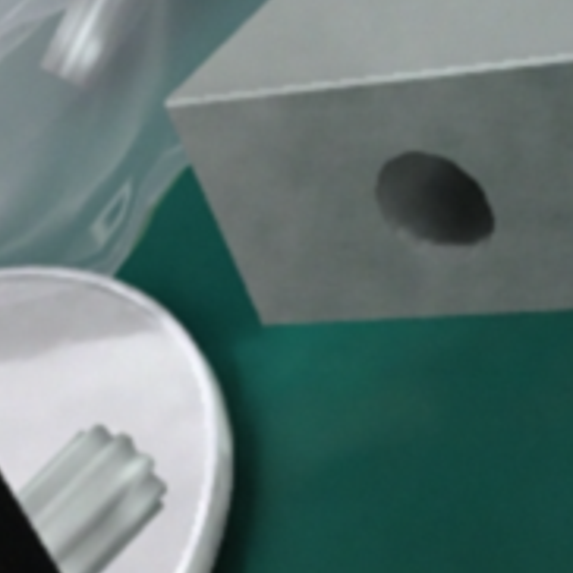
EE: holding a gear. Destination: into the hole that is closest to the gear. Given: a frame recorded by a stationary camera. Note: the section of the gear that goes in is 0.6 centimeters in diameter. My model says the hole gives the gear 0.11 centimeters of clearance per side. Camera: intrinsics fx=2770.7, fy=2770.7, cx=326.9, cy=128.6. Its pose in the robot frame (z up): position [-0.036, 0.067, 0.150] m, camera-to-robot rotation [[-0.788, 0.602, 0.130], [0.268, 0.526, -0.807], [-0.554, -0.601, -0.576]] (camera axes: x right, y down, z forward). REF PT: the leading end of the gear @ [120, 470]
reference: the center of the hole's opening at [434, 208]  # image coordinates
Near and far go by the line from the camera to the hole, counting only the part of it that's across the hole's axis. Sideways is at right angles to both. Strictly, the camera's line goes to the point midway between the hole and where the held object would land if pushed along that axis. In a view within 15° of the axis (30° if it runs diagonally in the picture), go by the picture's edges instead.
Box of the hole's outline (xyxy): [375, 151, 494, 264]
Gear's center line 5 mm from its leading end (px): [63, 528]
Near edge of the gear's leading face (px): [141, 445]
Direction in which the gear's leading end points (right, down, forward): [0.54, -0.52, 0.66]
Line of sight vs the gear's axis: 57 degrees
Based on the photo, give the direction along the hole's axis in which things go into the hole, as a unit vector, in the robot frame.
[-0.59, -0.72, -0.37]
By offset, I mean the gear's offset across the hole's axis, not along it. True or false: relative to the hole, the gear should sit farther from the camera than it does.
True
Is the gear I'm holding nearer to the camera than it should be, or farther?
It's nearer than it should be.
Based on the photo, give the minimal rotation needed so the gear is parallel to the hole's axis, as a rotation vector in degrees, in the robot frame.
[-1, -1, 4]
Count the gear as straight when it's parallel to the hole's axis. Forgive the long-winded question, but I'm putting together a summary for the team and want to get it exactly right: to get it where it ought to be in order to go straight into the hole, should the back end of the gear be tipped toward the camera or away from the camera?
Toward
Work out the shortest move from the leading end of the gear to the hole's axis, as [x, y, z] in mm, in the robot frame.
[0.1, 1.7, -3.4]
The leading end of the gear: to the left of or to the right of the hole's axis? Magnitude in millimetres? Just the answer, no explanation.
3.7 mm left
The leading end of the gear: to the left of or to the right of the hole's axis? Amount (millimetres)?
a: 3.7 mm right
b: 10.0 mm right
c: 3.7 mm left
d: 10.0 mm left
c
